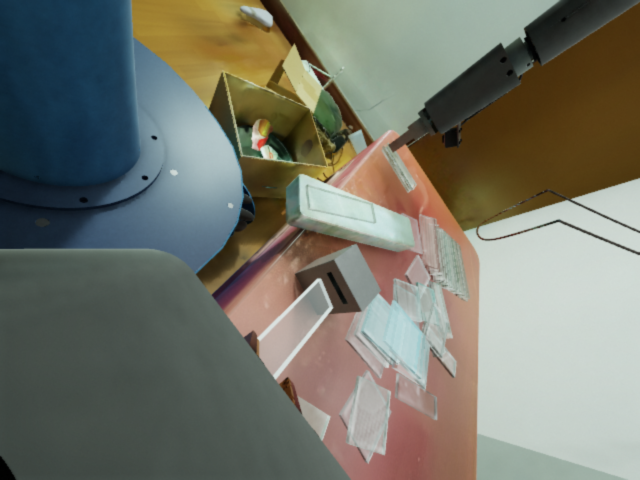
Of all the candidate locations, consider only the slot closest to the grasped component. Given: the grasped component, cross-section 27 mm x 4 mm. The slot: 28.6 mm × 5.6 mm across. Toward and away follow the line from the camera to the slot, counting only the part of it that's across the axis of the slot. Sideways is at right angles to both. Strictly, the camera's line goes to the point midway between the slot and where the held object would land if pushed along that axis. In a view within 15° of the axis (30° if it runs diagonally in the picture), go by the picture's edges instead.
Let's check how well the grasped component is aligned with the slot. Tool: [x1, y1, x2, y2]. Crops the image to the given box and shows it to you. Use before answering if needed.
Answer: [210, 250, 350, 390]
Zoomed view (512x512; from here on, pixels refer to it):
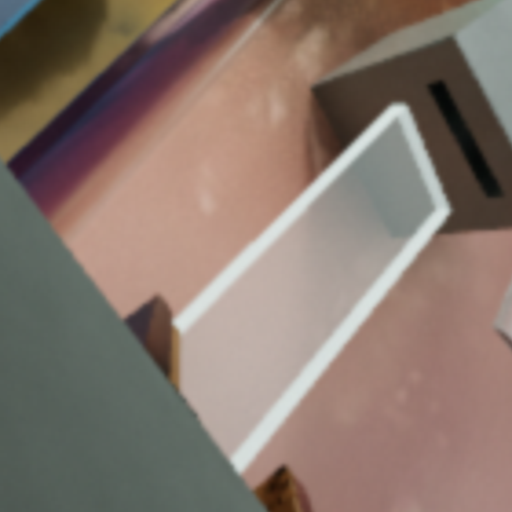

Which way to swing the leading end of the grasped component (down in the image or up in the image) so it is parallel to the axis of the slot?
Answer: Down

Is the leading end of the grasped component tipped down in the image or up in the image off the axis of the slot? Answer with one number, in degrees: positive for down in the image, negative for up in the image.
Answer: -6

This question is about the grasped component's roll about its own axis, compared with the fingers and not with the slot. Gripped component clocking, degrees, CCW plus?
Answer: -16°

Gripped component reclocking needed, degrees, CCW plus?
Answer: +16°

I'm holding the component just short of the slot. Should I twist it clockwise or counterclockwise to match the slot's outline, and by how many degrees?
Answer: Counterclockwise, 16 degrees.

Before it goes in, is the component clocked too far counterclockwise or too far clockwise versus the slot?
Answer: clockwise
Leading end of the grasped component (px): (422, 158)
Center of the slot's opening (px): (465, 139)
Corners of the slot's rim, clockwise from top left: (426, 85), (442, 80), (504, 195), (487, 198)
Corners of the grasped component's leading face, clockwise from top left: (392, 104), (407, 105), (451, 211), (436, 208)
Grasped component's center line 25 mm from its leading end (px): (348, 241)
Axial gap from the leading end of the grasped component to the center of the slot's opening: 11.9 mm
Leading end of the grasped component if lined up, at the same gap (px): (431, 169)
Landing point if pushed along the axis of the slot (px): (456, 130)
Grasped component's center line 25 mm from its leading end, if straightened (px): (339, 229)
